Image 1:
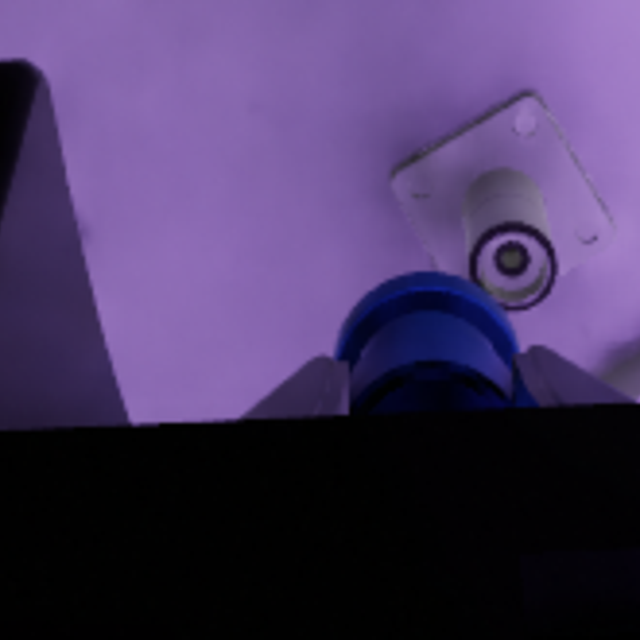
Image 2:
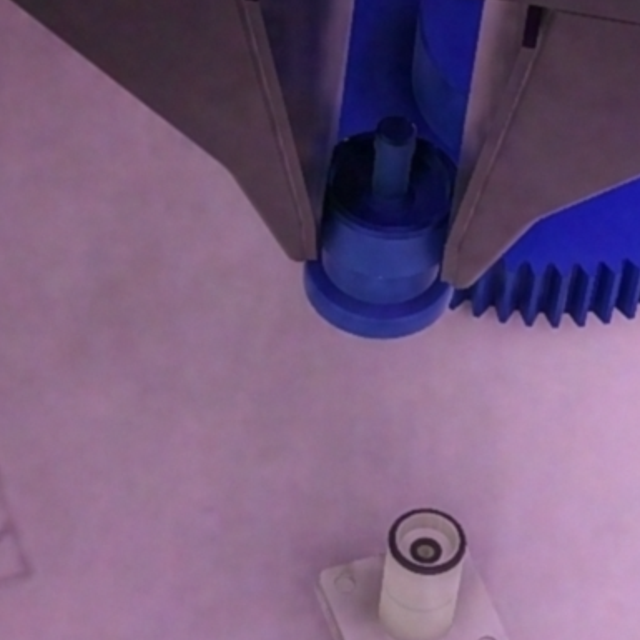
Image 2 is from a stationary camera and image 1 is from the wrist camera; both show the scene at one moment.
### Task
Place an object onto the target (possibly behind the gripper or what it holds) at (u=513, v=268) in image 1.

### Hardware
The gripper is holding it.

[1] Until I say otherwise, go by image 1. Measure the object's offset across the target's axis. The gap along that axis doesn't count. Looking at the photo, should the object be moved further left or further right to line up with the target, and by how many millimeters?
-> Further right, 8.2 mm
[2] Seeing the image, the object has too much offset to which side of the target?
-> The left
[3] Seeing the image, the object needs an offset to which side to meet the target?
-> The right
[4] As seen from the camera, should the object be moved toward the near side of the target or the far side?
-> far
